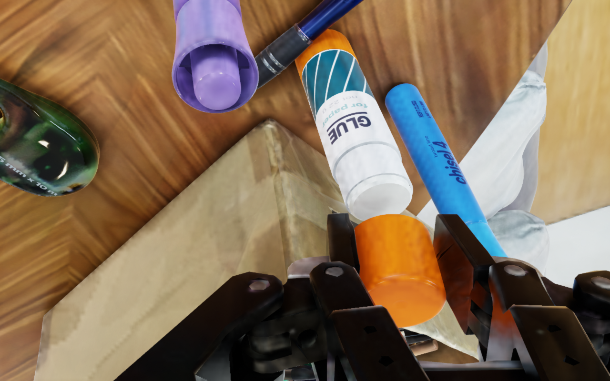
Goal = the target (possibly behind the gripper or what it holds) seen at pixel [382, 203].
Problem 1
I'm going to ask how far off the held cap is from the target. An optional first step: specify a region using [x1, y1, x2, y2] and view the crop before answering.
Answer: [300, 140, 500, 340]
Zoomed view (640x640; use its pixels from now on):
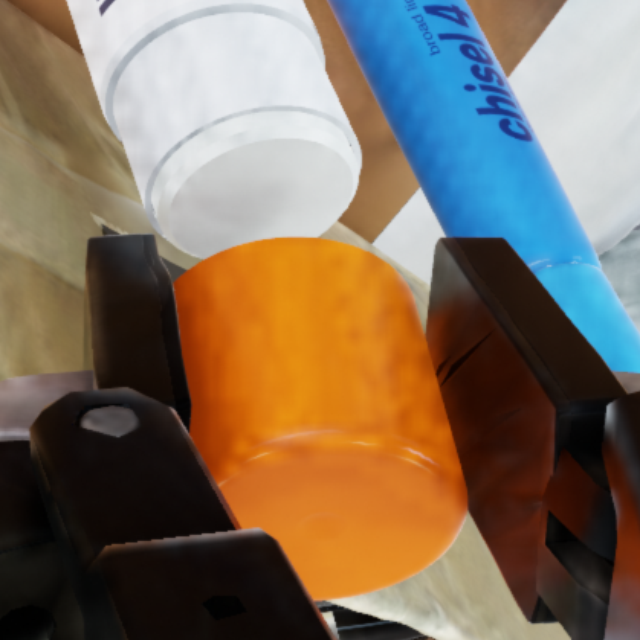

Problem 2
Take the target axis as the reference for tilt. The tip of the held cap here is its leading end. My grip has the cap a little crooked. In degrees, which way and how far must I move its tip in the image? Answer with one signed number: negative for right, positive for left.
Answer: 8°

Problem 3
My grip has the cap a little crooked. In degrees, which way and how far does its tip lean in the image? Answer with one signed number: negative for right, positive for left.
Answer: -8°

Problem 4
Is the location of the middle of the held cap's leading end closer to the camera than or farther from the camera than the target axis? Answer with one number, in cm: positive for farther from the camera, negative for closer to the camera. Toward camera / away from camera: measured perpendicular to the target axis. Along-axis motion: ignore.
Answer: 0.15

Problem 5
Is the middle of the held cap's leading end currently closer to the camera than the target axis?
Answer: no

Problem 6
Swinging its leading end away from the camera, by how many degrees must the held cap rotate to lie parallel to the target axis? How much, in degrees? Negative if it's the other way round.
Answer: -8

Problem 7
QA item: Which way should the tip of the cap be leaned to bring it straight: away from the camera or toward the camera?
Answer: The tip should be leaned 8° toward the camera.
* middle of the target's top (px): (263, 203)
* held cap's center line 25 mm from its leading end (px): (316, 526)
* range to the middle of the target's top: 18.0 cm
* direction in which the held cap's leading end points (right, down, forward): [0.00, -0.67, 0.74]
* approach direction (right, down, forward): [-0.18, -0.72, 0.67]
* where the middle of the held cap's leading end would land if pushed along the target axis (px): (243, 219)
